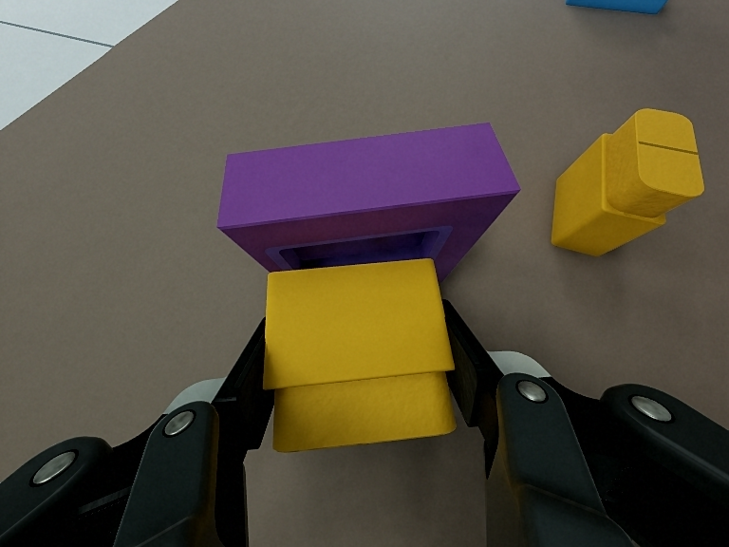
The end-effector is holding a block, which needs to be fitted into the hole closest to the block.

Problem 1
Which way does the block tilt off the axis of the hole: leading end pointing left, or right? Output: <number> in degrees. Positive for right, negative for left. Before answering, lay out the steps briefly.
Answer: Leading end at [353, 278]
50 mm back along its center line: [364, 413]
If it were straight, that would be at [367, 413]
The difference has a component of 3.3 px left
At about 2.88 px/mm, that's 3.3 / 2.88 = 1.1 mm
Its back end leans asin(1.1 / 50) = 1° that way, so its leading end points right
Final answer: 1
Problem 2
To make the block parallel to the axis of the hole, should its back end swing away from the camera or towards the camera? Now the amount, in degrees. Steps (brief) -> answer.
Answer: If it were straight, the block would be seen about 70° from end-on
It's seen about 70° from end-on
Its back end leans 70 - 70 = 0°
Final answer: 0 degrees
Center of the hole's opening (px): [361, 257]
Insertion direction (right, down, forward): [-0.12, -0.92, 0.37]
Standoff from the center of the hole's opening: 9.5 mm
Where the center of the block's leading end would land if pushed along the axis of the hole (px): [351, 258]
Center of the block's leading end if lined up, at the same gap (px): [363, 277]
